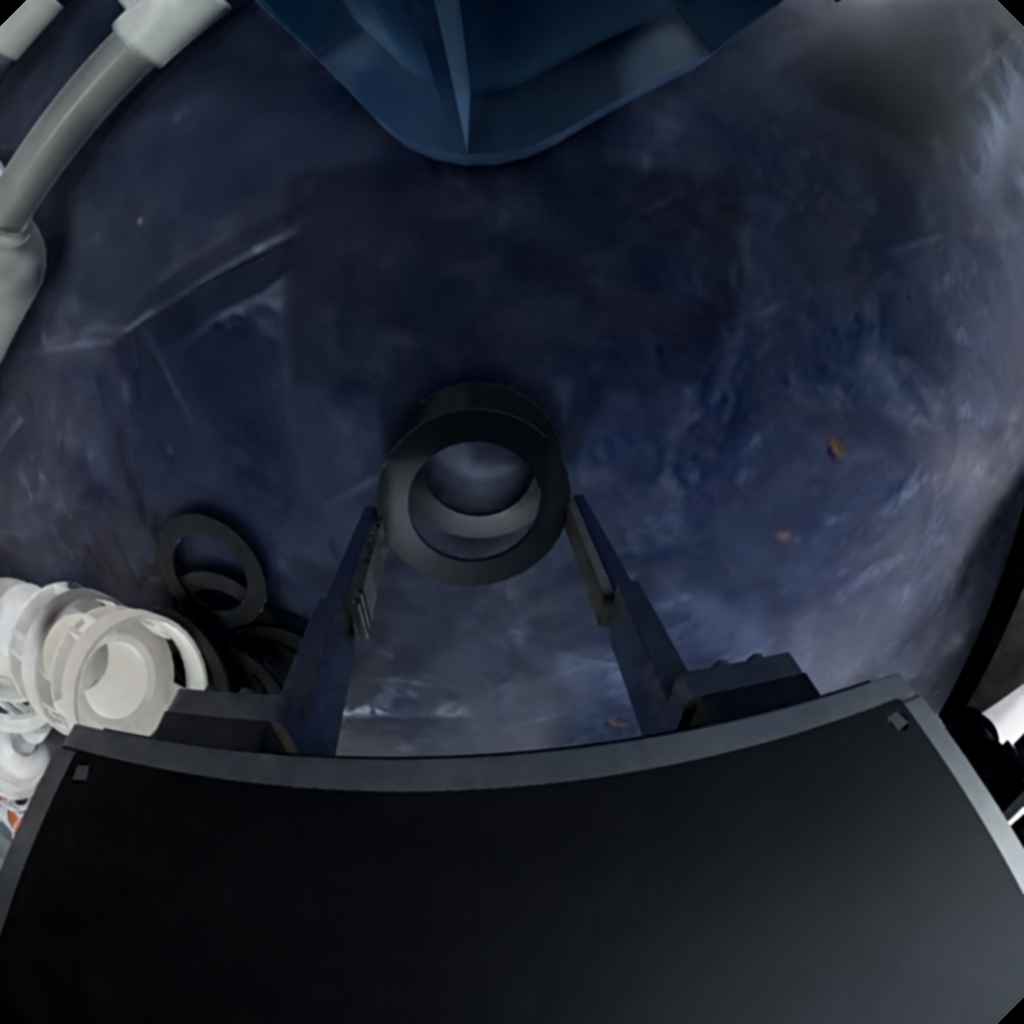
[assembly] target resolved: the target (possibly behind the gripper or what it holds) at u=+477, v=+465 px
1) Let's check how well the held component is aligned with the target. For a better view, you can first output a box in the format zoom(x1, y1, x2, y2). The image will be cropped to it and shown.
zoom(290, 330, 670, 710)
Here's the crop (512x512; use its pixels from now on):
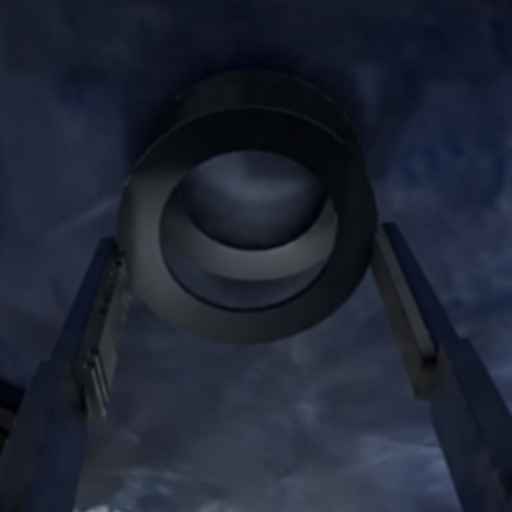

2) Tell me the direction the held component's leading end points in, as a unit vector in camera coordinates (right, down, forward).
[-0.13, -0.45, 0.88]

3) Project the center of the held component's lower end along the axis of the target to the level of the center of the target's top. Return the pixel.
x=251, y=189

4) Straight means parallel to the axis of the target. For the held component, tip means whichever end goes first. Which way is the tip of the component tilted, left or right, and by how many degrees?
Left, 5 degrees

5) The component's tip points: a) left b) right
a

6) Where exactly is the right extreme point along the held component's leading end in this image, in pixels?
x=374, y=237

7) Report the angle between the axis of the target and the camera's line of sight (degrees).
22

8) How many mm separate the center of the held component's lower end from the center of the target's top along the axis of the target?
27.6 mm

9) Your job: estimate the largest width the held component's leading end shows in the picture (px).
259

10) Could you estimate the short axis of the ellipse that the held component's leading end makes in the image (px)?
232

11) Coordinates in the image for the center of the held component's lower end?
x=248, y=232

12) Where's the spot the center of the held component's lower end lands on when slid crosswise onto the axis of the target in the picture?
x=249, y=225

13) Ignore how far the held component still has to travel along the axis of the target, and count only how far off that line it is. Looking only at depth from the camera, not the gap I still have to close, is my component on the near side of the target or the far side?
It's on the far side.

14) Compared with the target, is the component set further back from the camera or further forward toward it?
Further back

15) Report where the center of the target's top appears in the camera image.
x=252, y=183
